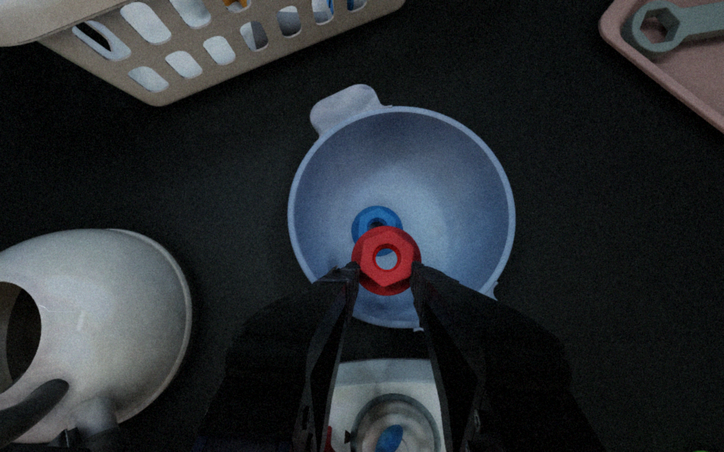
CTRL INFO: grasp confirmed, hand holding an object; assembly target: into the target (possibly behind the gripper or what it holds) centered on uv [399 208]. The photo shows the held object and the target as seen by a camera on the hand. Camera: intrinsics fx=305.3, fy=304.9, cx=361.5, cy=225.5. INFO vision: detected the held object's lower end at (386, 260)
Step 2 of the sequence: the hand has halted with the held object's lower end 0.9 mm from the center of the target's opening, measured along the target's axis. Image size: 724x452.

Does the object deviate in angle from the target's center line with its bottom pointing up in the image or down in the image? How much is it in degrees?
1° down
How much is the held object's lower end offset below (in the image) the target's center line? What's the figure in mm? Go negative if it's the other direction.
27.0
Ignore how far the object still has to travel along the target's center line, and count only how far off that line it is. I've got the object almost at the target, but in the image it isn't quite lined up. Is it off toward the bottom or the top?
bottom
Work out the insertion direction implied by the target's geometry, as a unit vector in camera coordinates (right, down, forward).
[0.04, 0.19, 0.98]
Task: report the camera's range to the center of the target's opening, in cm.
16.2 cm
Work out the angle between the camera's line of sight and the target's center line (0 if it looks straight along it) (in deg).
15
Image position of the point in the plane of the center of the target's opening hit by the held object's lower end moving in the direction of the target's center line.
(385, 260)
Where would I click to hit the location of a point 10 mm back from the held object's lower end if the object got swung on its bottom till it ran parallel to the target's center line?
(386, 258)
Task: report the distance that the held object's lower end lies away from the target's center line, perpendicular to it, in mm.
28.0
